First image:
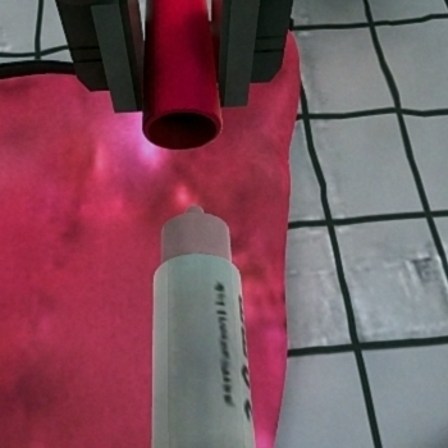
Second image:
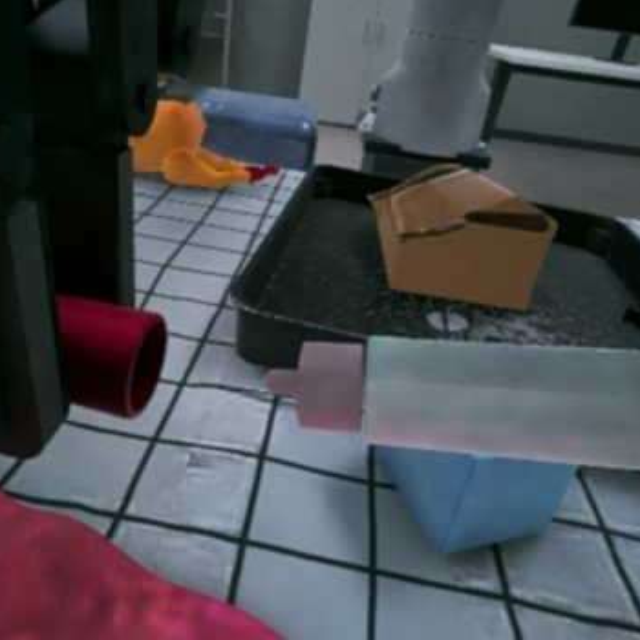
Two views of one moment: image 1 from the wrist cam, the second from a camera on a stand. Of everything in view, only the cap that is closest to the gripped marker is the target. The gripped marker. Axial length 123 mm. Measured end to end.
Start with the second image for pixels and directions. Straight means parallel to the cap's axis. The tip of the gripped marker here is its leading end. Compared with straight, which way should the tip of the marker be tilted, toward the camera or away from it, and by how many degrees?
Toward the camera, 8°
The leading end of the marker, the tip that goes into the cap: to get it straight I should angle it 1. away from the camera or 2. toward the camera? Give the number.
2
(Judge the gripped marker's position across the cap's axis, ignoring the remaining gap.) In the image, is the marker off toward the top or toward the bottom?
Top
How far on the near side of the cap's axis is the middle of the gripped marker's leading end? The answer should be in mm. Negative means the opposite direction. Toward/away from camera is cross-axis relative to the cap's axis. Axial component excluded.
-1
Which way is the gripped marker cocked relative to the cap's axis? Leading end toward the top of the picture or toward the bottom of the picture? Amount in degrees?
Down, 8°
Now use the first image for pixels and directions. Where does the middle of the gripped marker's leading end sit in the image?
(194, 206)
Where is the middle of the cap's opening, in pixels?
(182, 131)
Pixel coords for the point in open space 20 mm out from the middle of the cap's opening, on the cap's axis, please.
(186, 220)
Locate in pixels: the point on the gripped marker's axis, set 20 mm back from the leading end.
(197, 300)
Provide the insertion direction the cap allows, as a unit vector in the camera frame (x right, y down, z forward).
[-0.02, -0.85, 0.52]
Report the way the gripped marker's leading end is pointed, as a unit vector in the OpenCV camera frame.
[0.01, -0.73, 0.68]
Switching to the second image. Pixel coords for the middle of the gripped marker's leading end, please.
(264, 380)
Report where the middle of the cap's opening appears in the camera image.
(149, 366)
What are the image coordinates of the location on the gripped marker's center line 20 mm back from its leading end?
(400, 390)
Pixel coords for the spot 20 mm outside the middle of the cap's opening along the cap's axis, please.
(276, 395)
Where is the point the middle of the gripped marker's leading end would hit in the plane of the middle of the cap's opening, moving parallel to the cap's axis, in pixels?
(153, 355)
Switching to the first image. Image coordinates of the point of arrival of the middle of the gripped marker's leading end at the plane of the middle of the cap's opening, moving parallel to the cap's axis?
(189, 128)
